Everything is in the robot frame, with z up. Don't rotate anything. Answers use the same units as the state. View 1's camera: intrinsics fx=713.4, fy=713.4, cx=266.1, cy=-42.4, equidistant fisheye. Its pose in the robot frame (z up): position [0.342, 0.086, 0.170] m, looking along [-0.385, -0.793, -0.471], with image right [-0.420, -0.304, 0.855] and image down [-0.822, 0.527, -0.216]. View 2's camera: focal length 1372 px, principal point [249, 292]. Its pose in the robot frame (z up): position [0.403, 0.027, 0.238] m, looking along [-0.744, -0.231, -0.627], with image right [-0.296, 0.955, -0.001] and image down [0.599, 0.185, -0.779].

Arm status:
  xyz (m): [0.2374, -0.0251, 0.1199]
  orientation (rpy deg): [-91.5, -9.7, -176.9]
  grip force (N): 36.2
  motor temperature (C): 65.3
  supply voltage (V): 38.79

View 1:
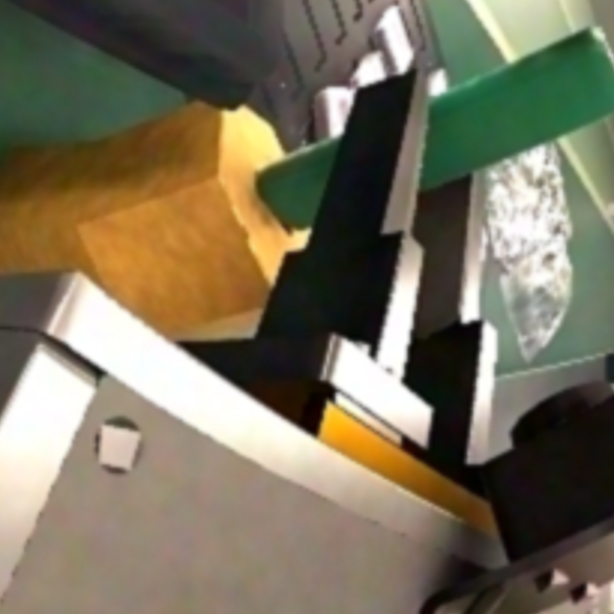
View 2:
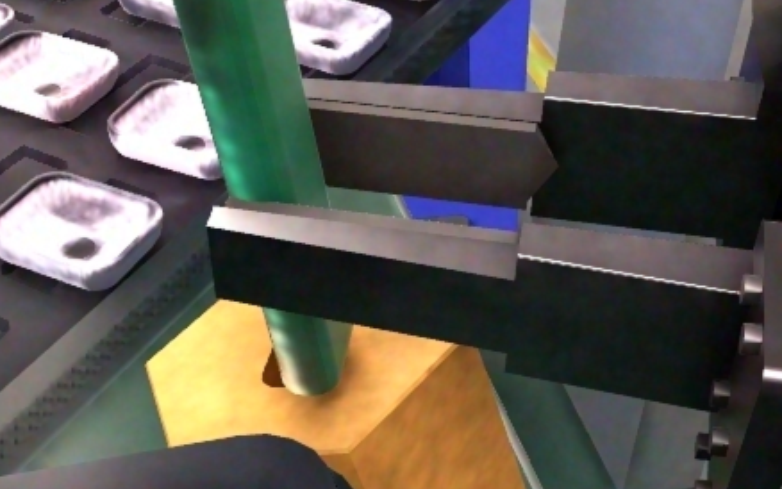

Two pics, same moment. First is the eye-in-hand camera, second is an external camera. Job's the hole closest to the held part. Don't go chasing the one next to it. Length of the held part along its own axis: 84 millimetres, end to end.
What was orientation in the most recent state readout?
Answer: [-91.5, -9.7, -176.9]
